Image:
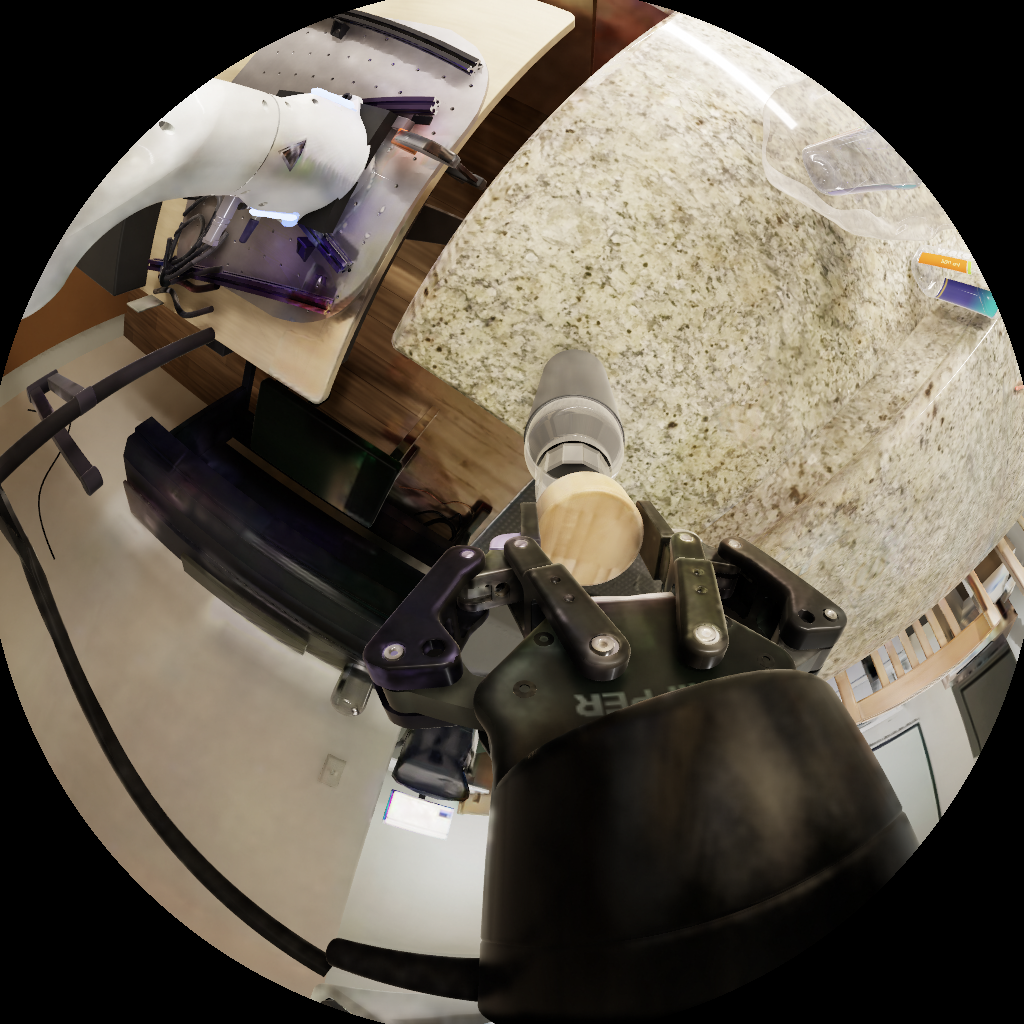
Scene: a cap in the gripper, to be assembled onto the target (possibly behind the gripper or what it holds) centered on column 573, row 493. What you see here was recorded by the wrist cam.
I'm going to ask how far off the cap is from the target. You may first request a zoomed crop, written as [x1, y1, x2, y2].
[500, 400, 680, 580]
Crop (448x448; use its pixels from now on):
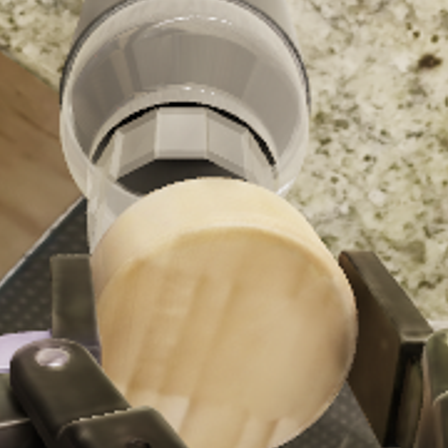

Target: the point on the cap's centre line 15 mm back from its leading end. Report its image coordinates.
(219, 330)

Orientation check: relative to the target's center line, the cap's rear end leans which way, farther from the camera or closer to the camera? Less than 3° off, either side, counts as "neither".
Closer

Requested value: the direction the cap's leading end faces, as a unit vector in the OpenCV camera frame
[0.02, -0.41, 0.91]

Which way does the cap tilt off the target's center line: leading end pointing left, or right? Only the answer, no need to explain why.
Left

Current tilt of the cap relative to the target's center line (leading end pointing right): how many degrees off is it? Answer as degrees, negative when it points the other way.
-8.9

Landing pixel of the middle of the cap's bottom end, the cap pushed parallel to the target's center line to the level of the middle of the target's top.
(206, 224)

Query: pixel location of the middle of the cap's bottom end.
(206, 295)

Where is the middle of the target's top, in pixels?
(181, 232)

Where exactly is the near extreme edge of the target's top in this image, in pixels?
(181, 146)

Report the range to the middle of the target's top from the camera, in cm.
20.2 cm

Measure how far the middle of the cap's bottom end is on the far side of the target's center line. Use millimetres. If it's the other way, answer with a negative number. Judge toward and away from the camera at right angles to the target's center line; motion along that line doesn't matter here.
-2

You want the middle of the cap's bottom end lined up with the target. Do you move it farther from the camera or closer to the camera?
Farther

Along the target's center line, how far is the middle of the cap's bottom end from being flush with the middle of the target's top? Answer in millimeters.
26 mm

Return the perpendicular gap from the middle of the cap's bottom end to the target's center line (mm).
6
